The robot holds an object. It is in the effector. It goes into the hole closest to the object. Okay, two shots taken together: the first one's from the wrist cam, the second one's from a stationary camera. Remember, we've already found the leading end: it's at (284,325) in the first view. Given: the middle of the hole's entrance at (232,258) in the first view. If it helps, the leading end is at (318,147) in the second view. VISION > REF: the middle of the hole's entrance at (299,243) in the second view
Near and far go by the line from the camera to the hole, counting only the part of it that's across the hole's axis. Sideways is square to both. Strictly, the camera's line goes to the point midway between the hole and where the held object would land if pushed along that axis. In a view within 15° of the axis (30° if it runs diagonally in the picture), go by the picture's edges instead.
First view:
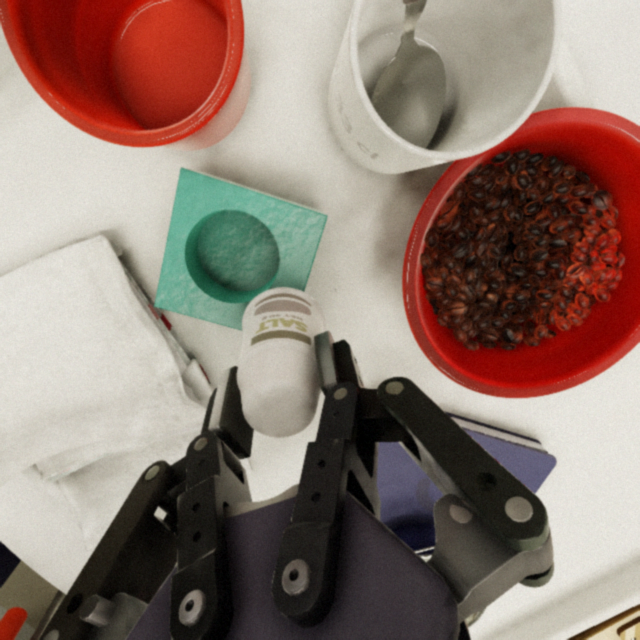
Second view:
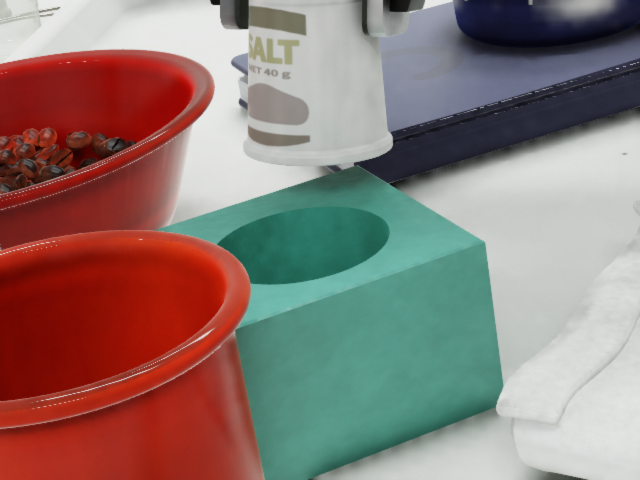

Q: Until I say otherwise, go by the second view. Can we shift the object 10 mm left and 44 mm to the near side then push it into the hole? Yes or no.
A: No. Tilt the object's rear end 7 degrees left and 6 degrees to the near side, pivoting on its leading end. Then make that move, and push it straight in.
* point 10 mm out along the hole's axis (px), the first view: (229,261)
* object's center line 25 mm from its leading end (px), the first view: (283,349)
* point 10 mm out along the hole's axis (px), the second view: (294,211)
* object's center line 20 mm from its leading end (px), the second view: (315,83)
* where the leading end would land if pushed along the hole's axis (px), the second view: (323,182)
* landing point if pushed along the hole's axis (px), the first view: (285,318)
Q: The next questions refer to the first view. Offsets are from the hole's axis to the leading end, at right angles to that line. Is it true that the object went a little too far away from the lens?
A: Yes
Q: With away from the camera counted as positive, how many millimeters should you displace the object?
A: -20 mm
